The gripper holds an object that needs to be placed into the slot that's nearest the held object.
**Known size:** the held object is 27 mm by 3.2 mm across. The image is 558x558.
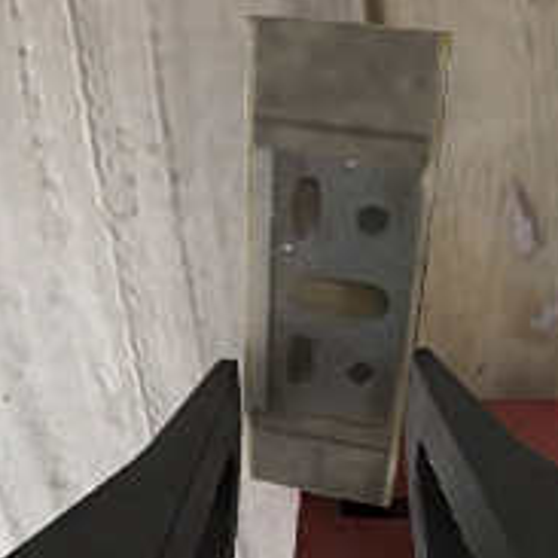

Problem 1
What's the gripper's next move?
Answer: Swing the object's back end 4° farther from the camera, pivoting on its leading end. Turn it 11° counterclockwise, as seen from its back end. Move the object 19.3 mm right. Then guide it straight in.
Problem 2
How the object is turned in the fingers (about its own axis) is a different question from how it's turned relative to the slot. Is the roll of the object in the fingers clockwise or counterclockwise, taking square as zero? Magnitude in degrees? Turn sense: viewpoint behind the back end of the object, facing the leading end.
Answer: clockwise, 14°
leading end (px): [317, 487]
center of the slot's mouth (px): [422, 508]
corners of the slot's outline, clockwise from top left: [340, 495], [499, 498], [504, 519], [340, 516]
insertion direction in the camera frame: [-0.05, 0.95, 0.30]
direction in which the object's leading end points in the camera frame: [-0.05, 0.93, 0.36]
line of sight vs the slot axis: 47°
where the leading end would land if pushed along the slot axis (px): [317, 493]
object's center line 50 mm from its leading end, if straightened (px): [336, 236]
